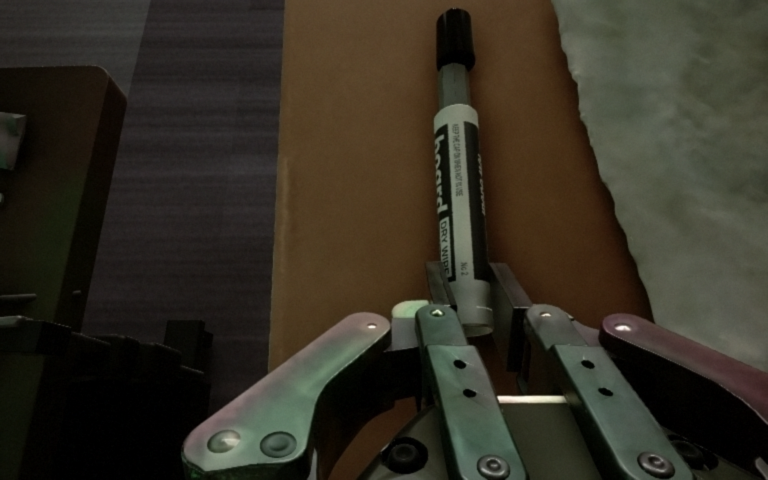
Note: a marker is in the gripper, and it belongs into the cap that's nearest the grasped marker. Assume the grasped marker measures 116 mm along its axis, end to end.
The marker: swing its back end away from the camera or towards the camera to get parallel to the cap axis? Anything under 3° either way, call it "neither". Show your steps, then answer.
Leading end at (452, 73)
50 mm back along its center line: (458, 169)
If it were straight, that would be at (458, 171)
The difference has a component of 1.9 px towards the camera
At about 1.25 px/mm, that's 1.9 / 1.25 = 1.5 mm
Its back end leans asin(1.5 / 50) = 2° that way, so its leading end points away from the camera
Answer: neither
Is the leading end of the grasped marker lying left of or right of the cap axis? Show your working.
Leading end at (452, 73), cap at (455, 64)
Gap along the axis ≈ 3.3 mm
Pushed straight in, it lands at (452, 67)
Its miss has a component of 3.5 px left
Scale that way ≈ 2.27 px/mm
Offset = 3.5 / 2.27 = 1.5 mm
Answer: Left
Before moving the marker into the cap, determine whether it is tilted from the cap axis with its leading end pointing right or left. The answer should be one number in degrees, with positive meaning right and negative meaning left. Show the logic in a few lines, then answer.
Leading end at (452, 73)
50 mm back along its center line: (458, 169)
If it were straight, that would be at (458, 171)
The difference has a component of 0.7 px right
At about 2.5 px/mm, that's 0.7 / 2.5 = 0.3 mm
Its back end leans asin(0.3 / 50) = 0° that way
Answer: 0
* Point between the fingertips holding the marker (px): (463, 286)
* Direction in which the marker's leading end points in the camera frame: [0.01, -0.91, 0.40]
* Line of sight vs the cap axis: 48°
